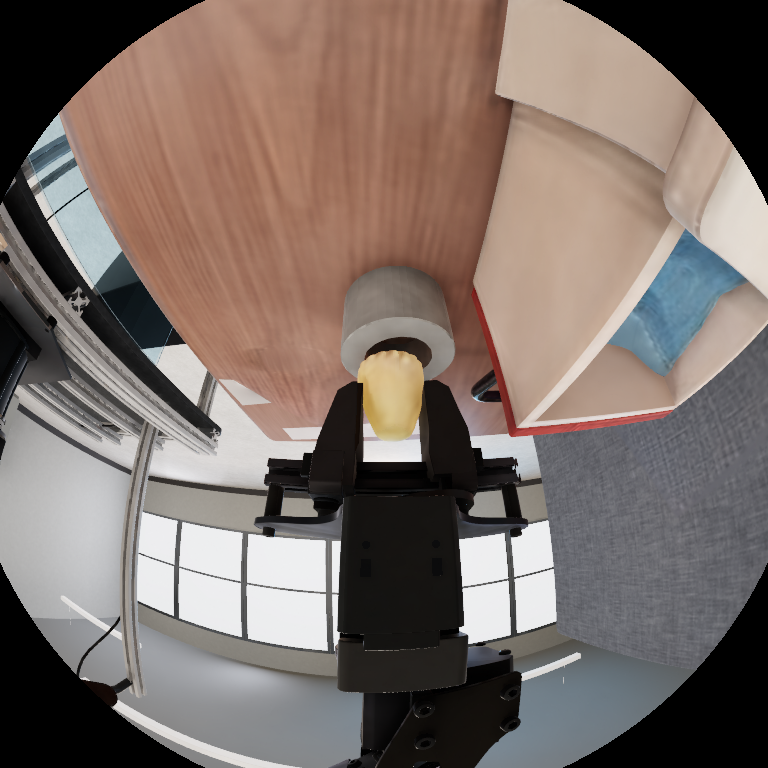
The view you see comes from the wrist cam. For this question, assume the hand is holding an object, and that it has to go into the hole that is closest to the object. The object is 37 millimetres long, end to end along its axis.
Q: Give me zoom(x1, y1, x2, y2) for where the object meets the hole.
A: zoom(290, 290, 490, 490)
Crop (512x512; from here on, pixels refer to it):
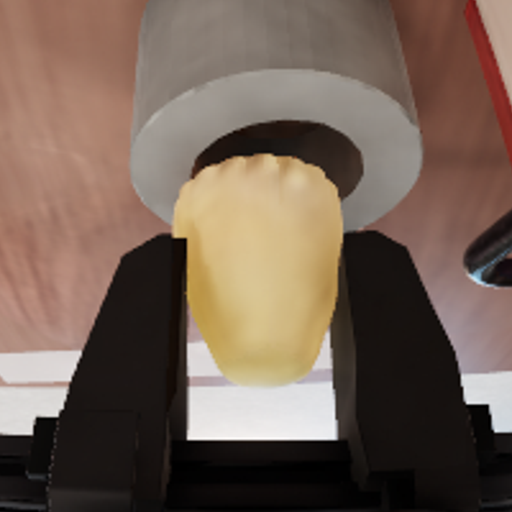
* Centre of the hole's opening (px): [277, 174]
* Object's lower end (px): [257, 203]
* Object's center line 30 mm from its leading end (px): [262, 342]
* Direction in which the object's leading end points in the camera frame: [-0.01, -0.81, 0.58]
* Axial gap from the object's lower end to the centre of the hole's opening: 4 mm
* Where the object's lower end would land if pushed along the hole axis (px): [256, 186]
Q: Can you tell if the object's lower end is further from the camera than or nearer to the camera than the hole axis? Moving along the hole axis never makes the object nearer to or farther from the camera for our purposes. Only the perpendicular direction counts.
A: Further
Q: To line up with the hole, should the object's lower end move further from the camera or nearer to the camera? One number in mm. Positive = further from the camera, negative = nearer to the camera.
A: -4
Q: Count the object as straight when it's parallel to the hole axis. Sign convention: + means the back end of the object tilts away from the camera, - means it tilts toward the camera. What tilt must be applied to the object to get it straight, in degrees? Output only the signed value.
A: +5
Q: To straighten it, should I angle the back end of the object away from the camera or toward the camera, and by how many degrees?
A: Away from the camera, 5 degrees
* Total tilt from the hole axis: 5°
